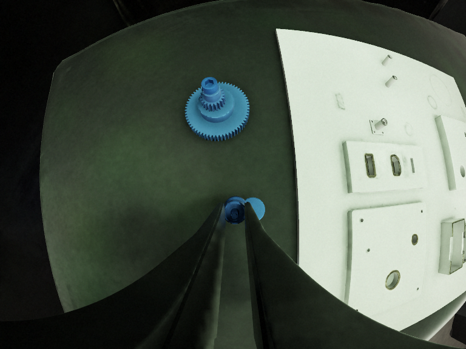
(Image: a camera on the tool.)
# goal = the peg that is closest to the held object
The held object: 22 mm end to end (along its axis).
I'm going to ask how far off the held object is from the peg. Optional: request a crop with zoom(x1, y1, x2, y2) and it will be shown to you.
zoom(170, 150, 270, 250)
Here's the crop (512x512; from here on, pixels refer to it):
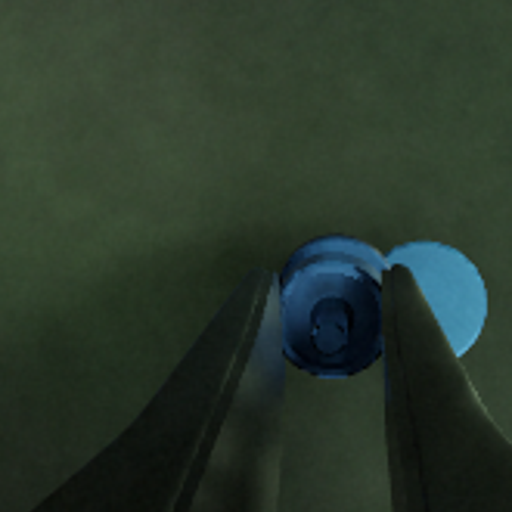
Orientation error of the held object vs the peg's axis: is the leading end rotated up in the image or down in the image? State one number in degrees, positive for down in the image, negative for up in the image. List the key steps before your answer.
Leading end at (336, 290)
20 mm back along its center line: (329, 333)
If it were straight, that would be at (333, 283)
The difference has a component of 50.2 px down in the image
At about 9.65 px/mm, that's 50.2 / 9.65 = 5.2 mm
Its tail end leans asin(5.2 / 20) = 15° that way, so its leading end points up in the image
Answer: -15
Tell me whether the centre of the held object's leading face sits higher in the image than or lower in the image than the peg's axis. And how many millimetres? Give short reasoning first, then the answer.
Leading end at (336, 290), peg at (423, 304)
Gap along the axis ≈ 3.2 mm
Pushed straight on, it lands at (337, 291)
Its miss has a component of 12.8 px up in the image
Scale that way ≈ 7.98 px/mm
Offset = 12.8 / 7.98 = 1.6 mm
Answer: Higher, 1.6 mm
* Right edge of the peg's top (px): (487, 303)
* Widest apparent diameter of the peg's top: 128 px
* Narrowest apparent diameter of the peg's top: 125 px
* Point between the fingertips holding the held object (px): (326, 288)
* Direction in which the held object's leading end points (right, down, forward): [0.05, -0.07, 1.00]
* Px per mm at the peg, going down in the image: 8.0
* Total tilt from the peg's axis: 15 deg
